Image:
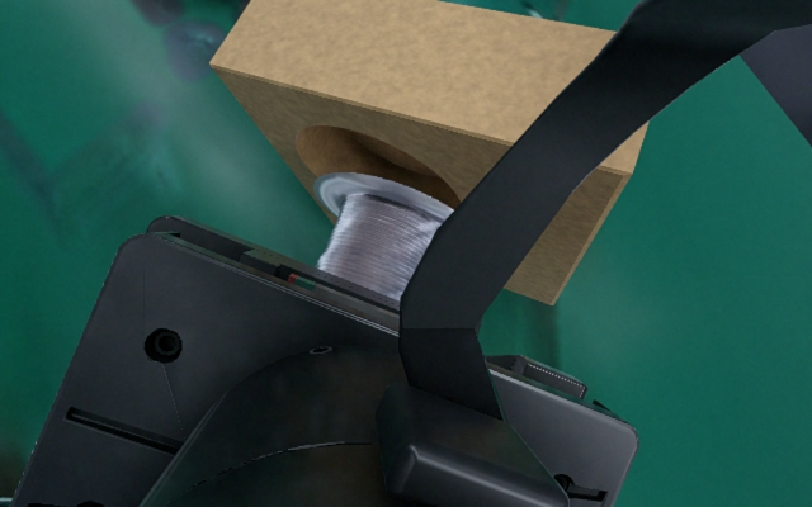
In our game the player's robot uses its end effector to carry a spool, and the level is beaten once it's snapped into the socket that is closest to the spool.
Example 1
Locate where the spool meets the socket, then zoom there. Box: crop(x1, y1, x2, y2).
crop(310, 0, 700, 390)
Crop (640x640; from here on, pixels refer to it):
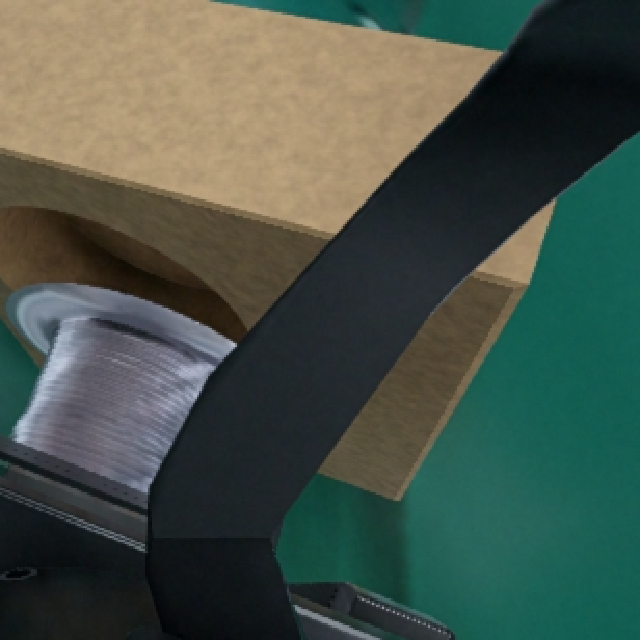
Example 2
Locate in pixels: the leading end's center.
(141, 357)
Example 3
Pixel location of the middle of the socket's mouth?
(112, 301)
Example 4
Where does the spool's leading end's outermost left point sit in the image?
(7, 300)
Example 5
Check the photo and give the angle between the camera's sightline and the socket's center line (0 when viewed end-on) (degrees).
68 deg
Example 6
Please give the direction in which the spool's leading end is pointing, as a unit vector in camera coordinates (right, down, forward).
[0.34, -0.90, 0.28]
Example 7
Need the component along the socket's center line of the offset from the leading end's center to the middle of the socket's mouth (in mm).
6.9 mm
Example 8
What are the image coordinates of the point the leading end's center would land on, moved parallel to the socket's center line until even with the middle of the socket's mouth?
(153, 332)
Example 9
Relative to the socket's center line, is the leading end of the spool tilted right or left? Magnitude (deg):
left, 3 deg
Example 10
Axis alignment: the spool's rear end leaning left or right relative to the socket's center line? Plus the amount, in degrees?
right, 3 deg
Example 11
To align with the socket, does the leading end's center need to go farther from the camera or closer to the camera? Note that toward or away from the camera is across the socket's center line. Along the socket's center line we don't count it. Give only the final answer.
closer
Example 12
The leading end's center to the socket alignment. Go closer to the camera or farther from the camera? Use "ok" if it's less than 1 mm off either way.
closer
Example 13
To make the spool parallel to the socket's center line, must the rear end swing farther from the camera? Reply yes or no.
yes
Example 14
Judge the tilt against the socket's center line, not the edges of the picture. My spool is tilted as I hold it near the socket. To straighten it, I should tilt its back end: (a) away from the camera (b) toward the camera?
a
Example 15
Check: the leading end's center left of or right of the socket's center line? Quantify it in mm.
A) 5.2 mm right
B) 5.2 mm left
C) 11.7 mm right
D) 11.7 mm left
C
